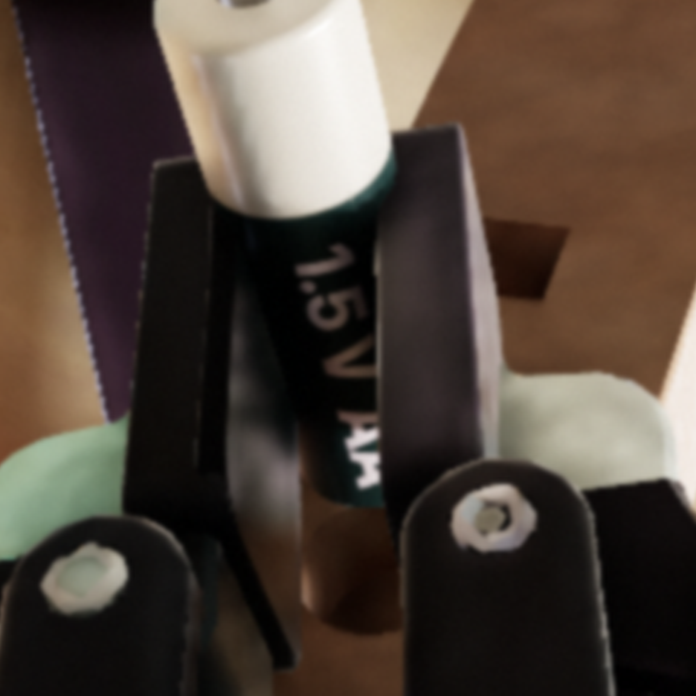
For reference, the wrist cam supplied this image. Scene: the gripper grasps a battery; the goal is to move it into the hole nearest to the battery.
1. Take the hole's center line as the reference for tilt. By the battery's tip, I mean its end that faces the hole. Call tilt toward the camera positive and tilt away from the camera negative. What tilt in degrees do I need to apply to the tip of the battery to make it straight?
-2°
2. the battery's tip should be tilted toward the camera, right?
no
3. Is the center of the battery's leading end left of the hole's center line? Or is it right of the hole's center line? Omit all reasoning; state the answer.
Right
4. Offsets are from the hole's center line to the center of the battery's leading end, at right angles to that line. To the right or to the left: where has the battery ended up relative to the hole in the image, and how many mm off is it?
To the right, 2.9 mm
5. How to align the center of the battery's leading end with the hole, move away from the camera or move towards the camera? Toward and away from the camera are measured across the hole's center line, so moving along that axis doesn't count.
Towards
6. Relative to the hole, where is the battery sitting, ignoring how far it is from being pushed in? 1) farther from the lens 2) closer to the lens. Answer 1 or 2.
1
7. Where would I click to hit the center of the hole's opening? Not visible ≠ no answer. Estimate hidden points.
(379, 564)
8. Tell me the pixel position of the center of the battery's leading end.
(379, 454)
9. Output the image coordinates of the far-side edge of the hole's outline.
(360, 502)
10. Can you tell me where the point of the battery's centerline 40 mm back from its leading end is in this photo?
(279, 91)
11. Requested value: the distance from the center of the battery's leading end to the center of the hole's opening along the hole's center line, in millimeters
12.3 mm
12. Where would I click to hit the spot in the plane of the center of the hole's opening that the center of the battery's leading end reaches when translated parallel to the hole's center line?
(403, 537)
